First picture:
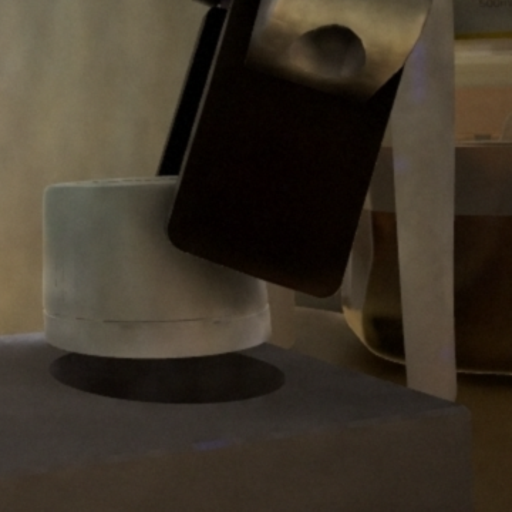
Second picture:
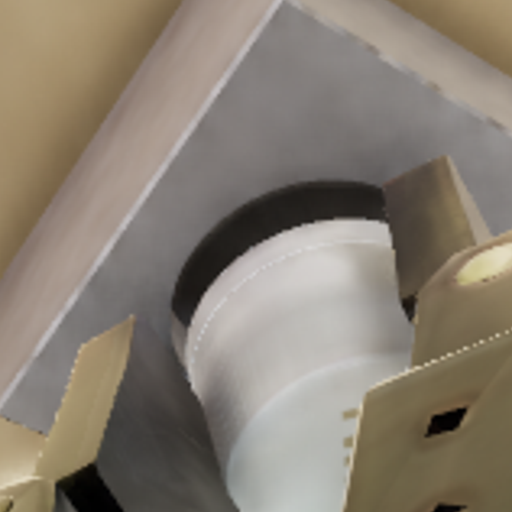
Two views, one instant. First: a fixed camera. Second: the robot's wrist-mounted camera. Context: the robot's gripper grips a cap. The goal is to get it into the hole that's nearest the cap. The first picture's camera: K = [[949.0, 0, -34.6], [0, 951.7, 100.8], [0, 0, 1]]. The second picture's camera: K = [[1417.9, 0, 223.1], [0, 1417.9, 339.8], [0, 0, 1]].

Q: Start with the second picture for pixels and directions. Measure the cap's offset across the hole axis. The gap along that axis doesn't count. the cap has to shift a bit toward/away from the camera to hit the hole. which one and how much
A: toward, 1.1 mm

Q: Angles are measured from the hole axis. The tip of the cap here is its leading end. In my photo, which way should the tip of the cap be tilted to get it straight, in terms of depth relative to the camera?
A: Away from the camera

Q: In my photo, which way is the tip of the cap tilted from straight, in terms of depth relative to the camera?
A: Toward the camera
